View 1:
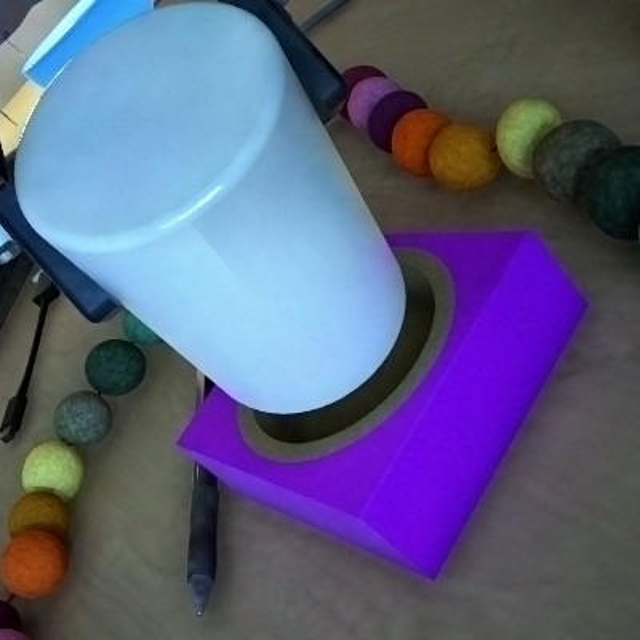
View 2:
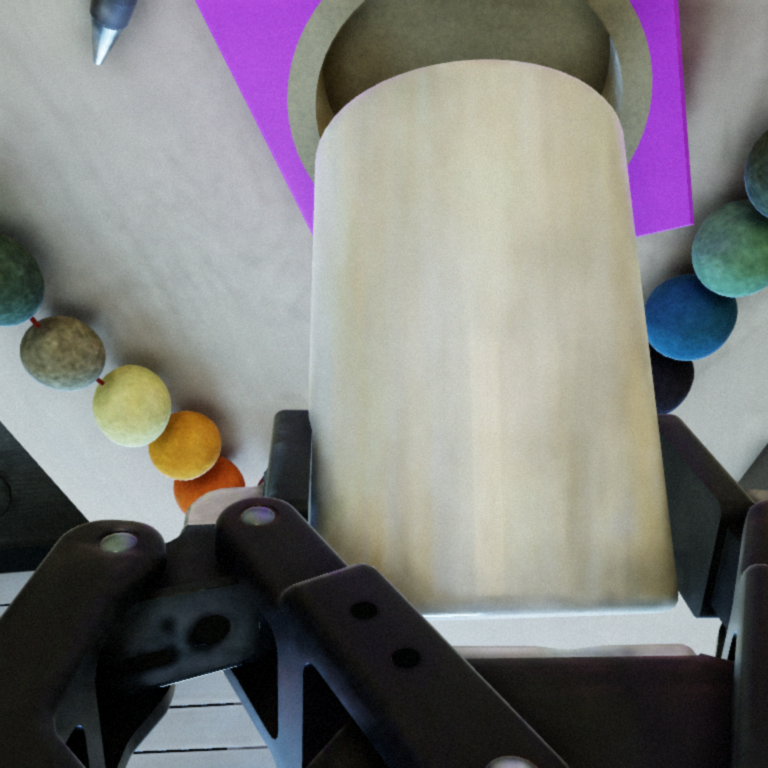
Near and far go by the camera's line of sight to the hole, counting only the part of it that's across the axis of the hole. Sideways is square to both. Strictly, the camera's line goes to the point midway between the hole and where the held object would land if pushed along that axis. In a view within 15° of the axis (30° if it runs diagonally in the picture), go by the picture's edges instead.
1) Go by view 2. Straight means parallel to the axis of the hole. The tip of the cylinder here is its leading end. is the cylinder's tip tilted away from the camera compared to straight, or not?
no

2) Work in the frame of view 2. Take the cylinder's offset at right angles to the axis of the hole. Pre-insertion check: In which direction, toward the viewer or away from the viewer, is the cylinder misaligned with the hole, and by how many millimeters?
Toward the viewer, 1 mm
